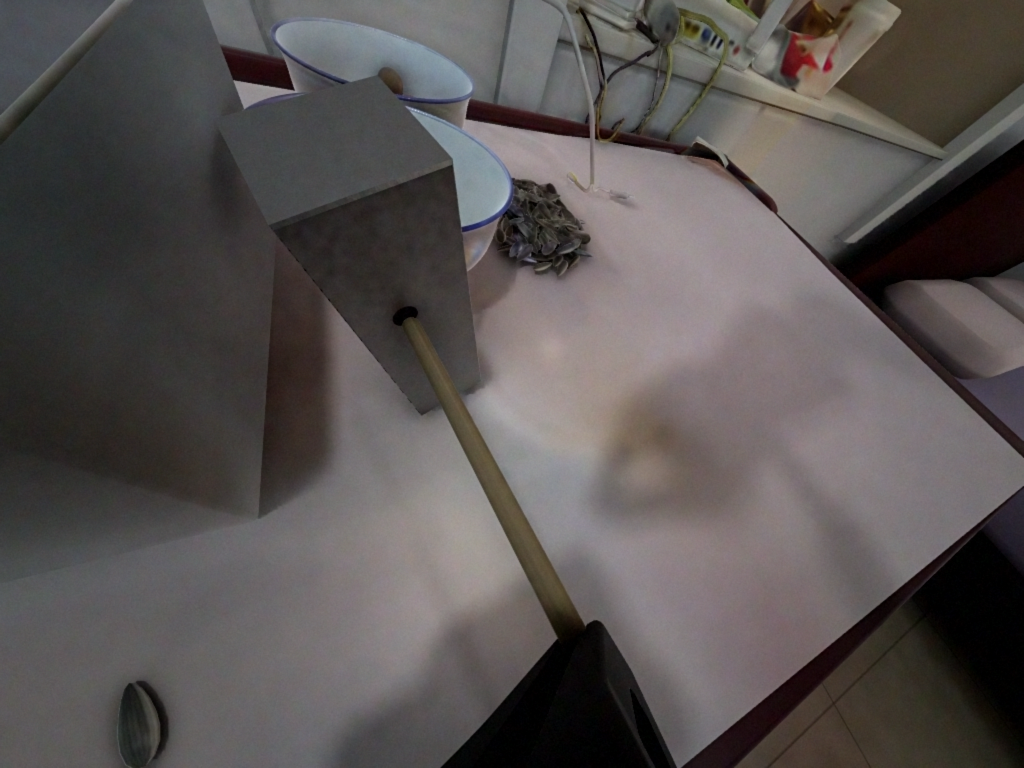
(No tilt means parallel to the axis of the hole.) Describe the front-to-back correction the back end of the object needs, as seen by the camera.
Leaning toward the camera

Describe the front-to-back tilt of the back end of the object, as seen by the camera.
Leaning away from the camera

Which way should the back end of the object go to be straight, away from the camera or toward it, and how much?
Toward the camera, 3 degrees.

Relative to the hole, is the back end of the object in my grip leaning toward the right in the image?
No
